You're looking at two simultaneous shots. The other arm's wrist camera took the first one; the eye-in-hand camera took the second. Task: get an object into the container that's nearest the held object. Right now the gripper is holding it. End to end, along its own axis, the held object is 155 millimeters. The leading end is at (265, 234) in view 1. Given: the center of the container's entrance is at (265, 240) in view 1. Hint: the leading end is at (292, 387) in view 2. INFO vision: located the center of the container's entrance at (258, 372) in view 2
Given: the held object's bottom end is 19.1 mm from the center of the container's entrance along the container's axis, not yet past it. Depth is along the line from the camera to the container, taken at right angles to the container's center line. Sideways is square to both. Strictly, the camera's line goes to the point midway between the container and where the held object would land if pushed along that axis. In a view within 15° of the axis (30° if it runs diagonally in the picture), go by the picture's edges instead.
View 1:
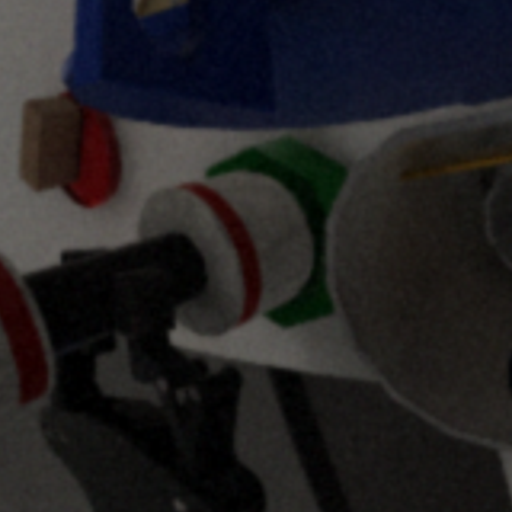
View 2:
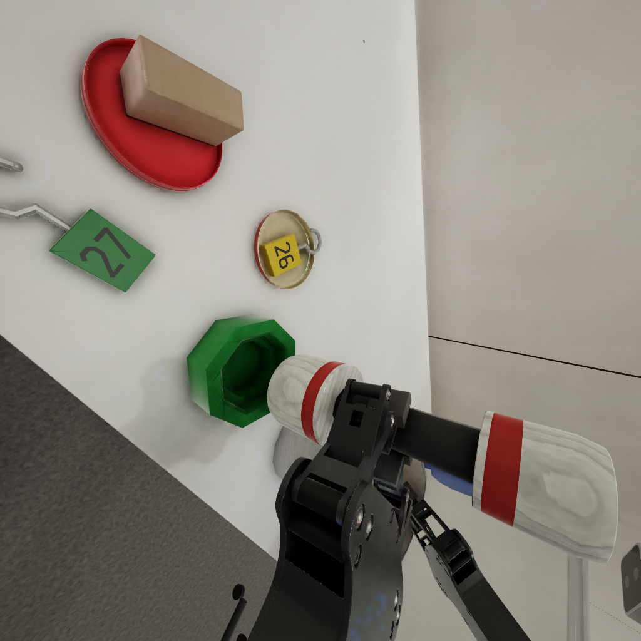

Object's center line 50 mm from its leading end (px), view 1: (176, 267)
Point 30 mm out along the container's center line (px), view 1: (223, 262)
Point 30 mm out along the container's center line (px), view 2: (286, 386)
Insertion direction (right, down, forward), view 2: [-0.76, -0.16, 0.63]
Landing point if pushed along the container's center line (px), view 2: (276, 379)
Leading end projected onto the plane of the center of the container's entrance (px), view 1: (292, 221)
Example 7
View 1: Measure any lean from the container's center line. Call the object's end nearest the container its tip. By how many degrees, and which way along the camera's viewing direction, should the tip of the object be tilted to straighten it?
2° away from the camera
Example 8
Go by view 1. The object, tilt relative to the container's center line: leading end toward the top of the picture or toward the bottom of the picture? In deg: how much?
Down, 4 deg
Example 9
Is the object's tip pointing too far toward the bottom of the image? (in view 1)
Yes
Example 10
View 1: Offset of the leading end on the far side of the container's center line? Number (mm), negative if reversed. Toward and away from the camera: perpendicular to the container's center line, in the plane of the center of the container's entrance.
-20
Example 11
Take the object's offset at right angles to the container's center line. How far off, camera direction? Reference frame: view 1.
20 mm too close to the camera.
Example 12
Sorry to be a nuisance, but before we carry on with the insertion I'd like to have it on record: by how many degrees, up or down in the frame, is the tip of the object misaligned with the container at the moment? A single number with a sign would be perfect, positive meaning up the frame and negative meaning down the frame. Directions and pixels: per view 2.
-4°
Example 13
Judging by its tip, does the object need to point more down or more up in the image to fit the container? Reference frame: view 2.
up
